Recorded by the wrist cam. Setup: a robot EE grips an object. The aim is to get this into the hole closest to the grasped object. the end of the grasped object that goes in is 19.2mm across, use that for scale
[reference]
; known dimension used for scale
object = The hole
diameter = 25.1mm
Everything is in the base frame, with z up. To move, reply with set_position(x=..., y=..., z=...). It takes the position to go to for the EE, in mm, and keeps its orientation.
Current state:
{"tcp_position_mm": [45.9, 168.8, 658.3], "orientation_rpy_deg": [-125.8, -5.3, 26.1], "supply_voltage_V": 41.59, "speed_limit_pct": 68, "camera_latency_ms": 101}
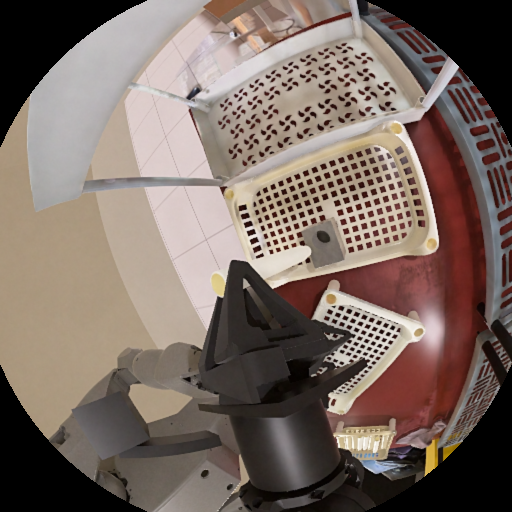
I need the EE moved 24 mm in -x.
set_position(x=21.9, y=168.8, z=658.3)
